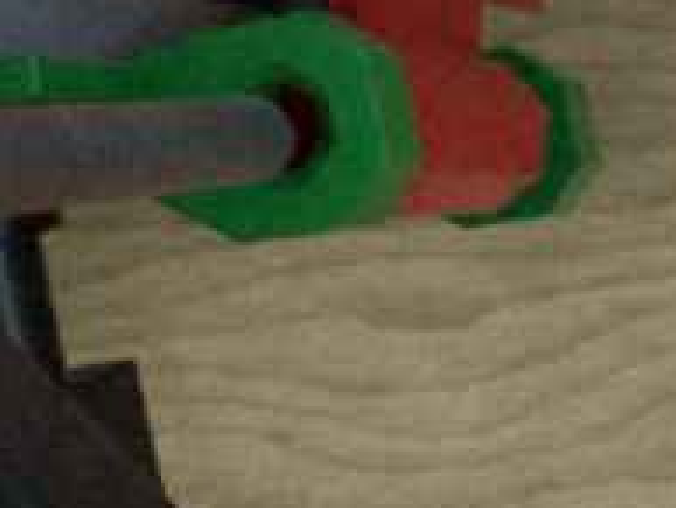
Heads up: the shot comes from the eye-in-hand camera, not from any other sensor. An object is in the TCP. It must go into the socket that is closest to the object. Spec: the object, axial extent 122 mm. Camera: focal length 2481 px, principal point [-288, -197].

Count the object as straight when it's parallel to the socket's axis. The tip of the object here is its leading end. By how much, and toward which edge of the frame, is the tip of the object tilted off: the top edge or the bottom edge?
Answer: 3° toward the top edge
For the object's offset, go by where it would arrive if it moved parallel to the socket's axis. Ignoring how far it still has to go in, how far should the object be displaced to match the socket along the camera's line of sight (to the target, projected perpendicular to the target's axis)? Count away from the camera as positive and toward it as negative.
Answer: +1.8 mm
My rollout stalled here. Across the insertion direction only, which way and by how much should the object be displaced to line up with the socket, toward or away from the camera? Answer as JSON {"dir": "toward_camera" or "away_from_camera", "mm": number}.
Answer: {"dir": "away_from_camera", "mm": 1.8}
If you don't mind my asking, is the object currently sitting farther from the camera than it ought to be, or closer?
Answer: closer
